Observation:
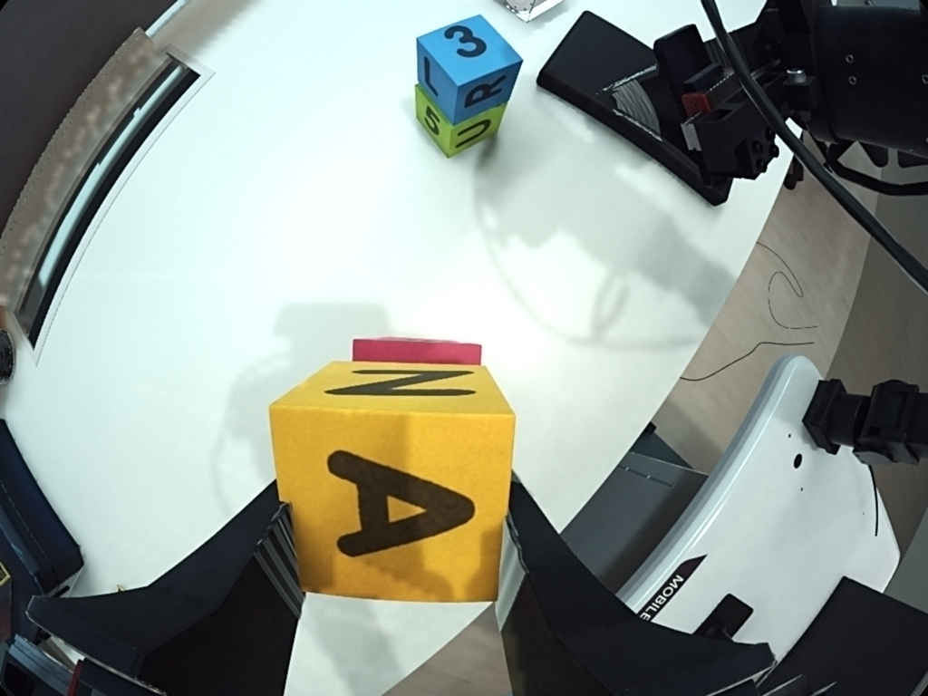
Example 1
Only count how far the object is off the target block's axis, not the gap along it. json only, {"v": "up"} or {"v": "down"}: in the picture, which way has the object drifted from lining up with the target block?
{"v": "down"}
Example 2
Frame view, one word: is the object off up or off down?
down
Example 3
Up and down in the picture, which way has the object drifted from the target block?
Down
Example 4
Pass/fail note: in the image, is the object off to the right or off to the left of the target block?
Off to the left
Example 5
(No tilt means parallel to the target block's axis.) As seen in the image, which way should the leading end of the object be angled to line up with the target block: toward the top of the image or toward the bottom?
bottom
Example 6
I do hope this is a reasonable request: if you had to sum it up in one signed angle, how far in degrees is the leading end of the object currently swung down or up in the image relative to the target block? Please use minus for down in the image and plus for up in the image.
+7°
